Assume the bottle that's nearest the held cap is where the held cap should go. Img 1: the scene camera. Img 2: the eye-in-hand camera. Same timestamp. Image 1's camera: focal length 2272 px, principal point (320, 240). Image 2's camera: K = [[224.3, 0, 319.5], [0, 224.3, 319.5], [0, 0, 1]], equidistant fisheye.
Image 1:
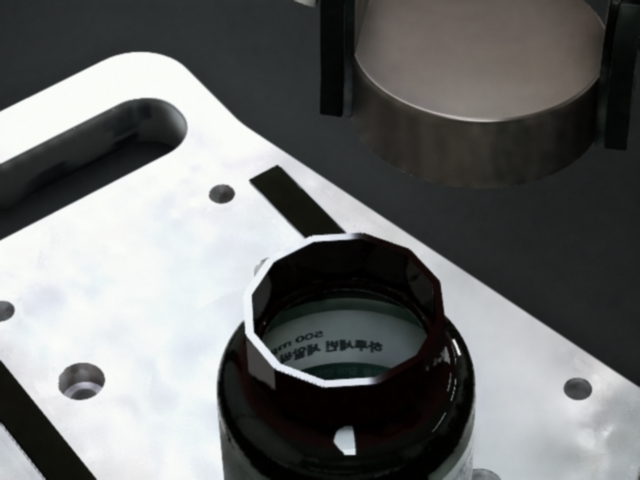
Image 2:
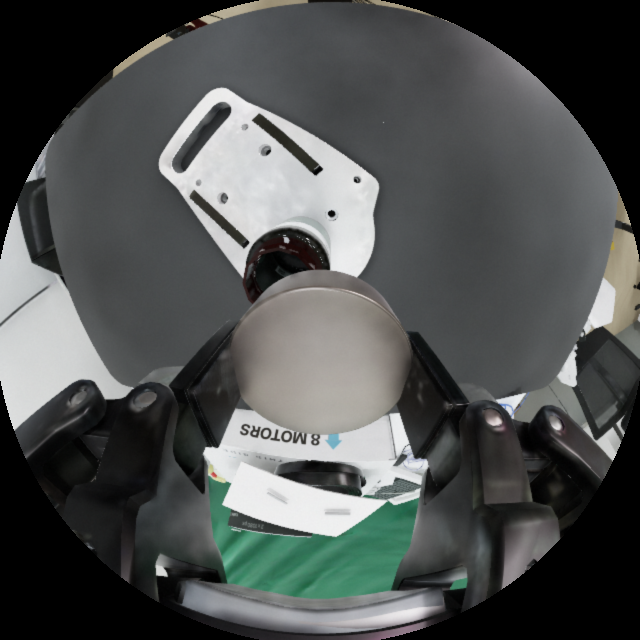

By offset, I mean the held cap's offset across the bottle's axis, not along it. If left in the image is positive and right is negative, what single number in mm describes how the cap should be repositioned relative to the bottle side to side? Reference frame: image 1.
+29.4 mm
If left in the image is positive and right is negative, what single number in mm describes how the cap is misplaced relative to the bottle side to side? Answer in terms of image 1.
-29.4 mm
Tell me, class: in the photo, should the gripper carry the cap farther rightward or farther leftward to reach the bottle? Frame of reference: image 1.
It should carry it farther leftward.
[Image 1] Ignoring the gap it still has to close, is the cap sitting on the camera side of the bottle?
No
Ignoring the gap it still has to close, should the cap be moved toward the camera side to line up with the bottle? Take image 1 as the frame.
Yes
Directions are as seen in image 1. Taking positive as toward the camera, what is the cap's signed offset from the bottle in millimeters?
-1.9 mm
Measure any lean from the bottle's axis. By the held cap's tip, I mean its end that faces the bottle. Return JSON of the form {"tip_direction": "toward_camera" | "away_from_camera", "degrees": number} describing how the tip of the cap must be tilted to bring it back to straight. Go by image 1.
{"tip_direction": "away_from_camera", "degrees": 6}
